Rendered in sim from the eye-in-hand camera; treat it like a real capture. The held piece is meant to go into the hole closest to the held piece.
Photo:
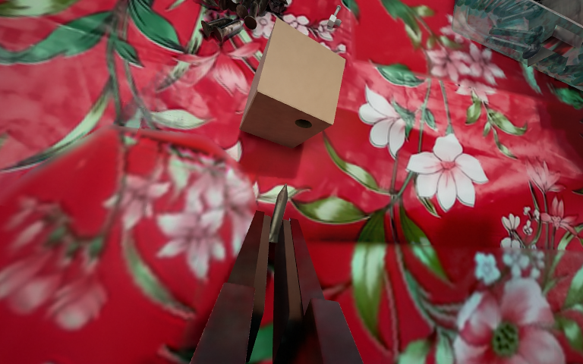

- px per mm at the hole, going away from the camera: 1.1

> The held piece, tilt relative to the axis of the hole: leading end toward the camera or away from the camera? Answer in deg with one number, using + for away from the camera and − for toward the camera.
-13

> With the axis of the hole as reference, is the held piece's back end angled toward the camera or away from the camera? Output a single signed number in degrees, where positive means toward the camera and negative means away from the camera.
-13
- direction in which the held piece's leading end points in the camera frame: [0.25, -0.97, -0.05]

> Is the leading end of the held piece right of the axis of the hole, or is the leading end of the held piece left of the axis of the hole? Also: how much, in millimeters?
left, 2 mm

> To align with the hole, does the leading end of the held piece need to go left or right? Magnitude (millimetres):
right, 2 mm
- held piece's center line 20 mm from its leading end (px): (274, 229)
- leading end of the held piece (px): (286, 183)
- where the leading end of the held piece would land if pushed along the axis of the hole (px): (299, 123)
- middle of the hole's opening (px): (303, 123)
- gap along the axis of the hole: 28 mm
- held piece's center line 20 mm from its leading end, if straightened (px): (275, 231)
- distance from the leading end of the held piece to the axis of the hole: 2 mm
